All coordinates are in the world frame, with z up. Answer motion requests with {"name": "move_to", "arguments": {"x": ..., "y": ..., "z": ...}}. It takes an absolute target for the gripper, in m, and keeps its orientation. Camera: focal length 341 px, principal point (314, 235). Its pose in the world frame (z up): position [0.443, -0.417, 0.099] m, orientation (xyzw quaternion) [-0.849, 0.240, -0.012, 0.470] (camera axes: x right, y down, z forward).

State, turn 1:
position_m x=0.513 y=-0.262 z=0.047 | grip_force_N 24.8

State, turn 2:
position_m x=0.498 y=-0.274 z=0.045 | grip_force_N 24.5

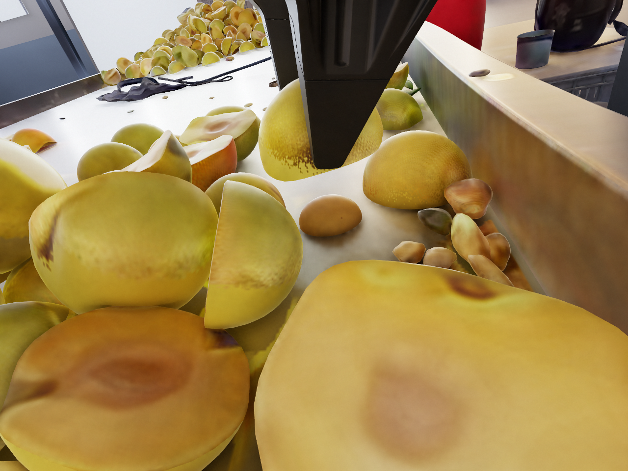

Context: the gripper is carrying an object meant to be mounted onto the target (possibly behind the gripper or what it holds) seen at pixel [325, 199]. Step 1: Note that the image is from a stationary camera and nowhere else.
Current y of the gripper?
-0.274
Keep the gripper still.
{"name": "move_to", "arguments": {"x": 0.498, "y": -0.274, "z": 0.045}}
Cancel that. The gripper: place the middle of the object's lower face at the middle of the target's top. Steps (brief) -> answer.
Now at x=0.498 y=-0.274 z=0.045
Move by x=-0.002 y=0.004 z=-0.028
x: 0.498 - 0.002 = 0.496
y: -0.274 + 0.004 = -0.270
z: 0.045 - 0.028 = 0.017
Answer: {"name": "move_to", "arguments": {"x": 0.496, "y": -0.270, "z": 0.017}}
